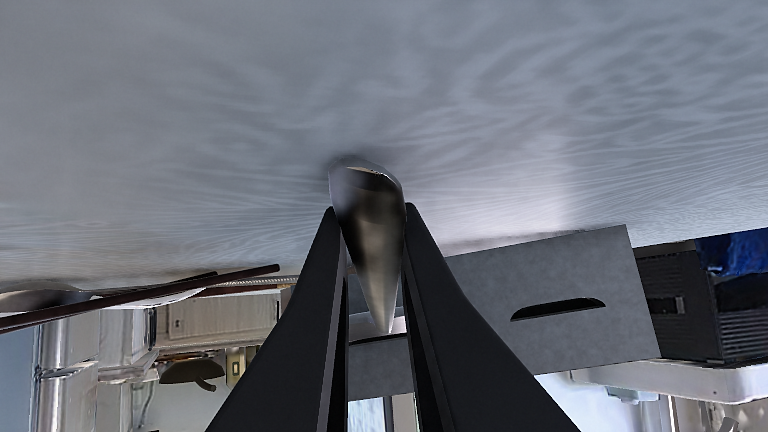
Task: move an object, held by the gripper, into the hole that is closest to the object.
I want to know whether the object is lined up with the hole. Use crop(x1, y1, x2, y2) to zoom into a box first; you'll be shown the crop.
crop(170, 112, 490, 432)
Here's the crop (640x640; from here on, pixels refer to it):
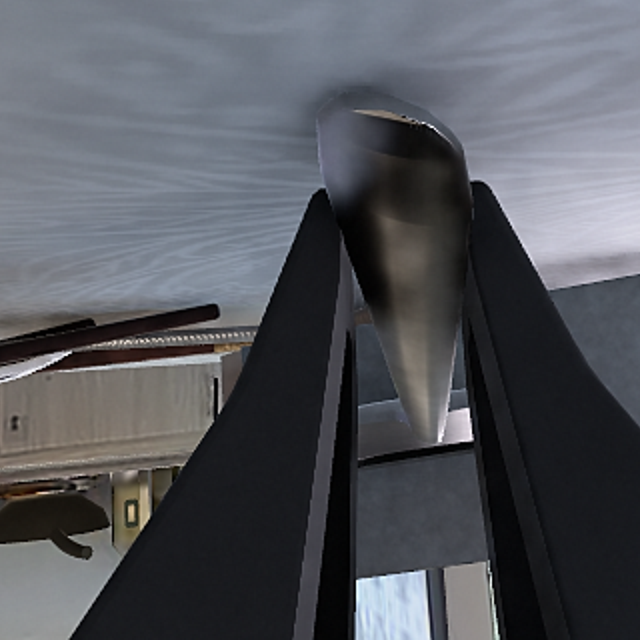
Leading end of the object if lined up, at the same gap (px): [422, 450]
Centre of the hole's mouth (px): [428, 447]
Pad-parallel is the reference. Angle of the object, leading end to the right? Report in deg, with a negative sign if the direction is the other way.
1
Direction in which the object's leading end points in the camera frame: [0.02, 0.38, 0.93]
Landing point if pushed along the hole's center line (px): [431, 445]
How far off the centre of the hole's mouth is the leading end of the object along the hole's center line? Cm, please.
Unclear from nearly end-on: roughly 0.00 to 1.70 cm. A side view would help.
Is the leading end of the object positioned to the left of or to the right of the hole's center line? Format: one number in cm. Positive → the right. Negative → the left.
0.08
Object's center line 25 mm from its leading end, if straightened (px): [402, 457]
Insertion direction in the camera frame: [0.18, 0.16, 0.97]
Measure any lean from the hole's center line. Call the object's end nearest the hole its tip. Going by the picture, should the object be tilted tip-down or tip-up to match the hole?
tip-up
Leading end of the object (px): [425, 447]
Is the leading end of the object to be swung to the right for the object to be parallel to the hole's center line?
Yes
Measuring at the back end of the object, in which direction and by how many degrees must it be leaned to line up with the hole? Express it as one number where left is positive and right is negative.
+10°
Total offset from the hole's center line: 0.10 cm
